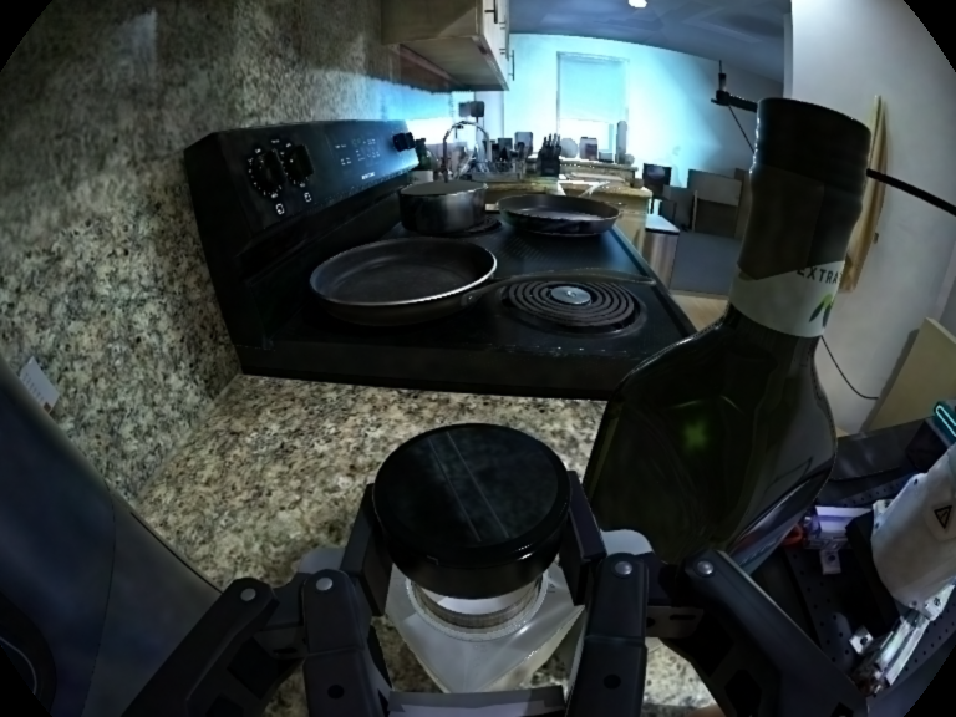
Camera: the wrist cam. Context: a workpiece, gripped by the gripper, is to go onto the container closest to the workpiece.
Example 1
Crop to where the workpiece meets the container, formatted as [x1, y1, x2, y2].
[340, 410, 640, 710]
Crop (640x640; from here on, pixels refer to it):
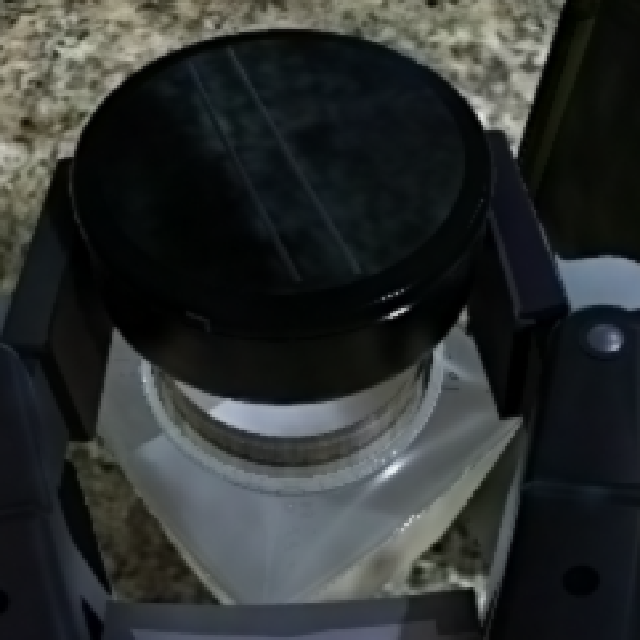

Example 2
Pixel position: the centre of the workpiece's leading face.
(285, 242)

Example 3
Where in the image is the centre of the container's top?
(290, 310)

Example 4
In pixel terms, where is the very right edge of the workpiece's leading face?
(473, 228)

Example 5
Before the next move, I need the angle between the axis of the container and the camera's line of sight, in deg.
27°

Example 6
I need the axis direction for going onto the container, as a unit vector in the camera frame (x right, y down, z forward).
[0.02, 0.83, 0.56]

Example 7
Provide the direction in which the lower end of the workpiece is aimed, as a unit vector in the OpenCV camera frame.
[0.02, 0.90, 0.44]

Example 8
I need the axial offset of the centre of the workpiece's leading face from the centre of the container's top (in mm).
23.9 mm

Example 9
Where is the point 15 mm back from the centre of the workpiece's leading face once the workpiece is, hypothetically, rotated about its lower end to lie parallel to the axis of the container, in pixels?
(281, 182)

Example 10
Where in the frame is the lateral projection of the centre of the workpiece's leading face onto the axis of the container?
(286, 237)

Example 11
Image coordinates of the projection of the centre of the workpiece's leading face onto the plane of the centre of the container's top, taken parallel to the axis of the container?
(288, 315)

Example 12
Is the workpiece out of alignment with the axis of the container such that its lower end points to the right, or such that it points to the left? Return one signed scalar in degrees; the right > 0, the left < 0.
0

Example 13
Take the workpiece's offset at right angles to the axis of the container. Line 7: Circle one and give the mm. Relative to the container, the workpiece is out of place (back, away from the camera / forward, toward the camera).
Forward, toward the camera, 0.9 mm

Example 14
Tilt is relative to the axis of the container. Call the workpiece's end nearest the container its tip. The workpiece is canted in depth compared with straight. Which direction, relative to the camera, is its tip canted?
Toward the camera

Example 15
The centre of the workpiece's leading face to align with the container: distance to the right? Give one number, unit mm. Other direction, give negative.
0.2

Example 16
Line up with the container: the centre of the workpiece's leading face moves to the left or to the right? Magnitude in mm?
right, 0.2 mm

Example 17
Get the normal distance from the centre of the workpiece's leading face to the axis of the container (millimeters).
0.9 mm
